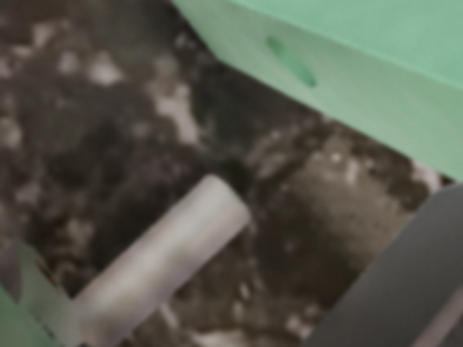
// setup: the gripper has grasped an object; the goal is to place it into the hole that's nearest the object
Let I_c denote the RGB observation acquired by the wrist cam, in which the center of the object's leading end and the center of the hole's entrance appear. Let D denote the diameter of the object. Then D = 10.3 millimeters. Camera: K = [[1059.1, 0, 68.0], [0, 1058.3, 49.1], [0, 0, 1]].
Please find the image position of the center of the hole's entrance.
(291,62)

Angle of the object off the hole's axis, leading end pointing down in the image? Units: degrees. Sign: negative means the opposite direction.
1.2

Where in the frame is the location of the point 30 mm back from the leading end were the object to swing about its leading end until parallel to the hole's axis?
(103,318)

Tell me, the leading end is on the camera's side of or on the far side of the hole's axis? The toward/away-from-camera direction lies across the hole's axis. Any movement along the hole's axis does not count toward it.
far side

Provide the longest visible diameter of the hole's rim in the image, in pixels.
69 px

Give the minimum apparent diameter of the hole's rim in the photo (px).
16 px

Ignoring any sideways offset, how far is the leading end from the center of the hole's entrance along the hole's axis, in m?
0.021 m

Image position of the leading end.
(232,194)

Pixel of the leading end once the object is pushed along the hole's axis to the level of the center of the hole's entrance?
(320,109)

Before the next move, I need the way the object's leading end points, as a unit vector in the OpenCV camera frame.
[0.75, -0.66, 0.12]
